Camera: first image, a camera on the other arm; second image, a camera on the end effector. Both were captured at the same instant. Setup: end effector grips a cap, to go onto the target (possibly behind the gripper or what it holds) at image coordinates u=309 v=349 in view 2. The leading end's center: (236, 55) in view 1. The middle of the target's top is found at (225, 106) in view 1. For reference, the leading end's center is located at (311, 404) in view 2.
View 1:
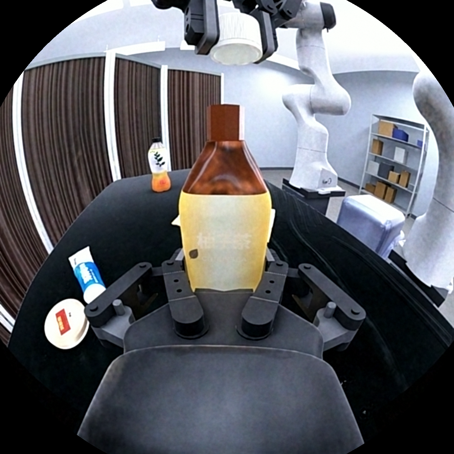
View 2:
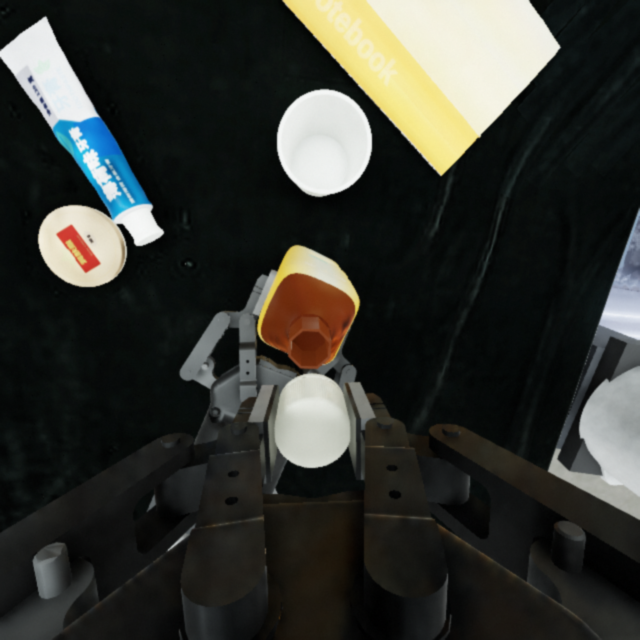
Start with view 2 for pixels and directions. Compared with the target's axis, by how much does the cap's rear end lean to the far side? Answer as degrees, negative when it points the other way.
-5.0

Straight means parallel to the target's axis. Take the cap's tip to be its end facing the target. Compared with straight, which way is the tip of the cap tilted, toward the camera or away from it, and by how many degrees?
Away from the camera, 5.0°

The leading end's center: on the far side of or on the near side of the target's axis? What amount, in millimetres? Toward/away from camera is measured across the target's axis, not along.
Far side, 13.8 mm
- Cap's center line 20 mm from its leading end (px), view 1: (234, 31)
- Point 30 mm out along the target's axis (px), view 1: (225, 64)
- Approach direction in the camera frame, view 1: [0.00, 0.86, 0.51]
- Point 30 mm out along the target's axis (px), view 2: (310, 374)
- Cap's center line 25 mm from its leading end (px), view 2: (312, 434)
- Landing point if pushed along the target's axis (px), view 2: (310, 373)
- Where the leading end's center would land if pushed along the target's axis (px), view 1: (236, 103)

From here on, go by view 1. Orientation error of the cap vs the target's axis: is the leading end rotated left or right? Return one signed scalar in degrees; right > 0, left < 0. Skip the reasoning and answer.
2.4
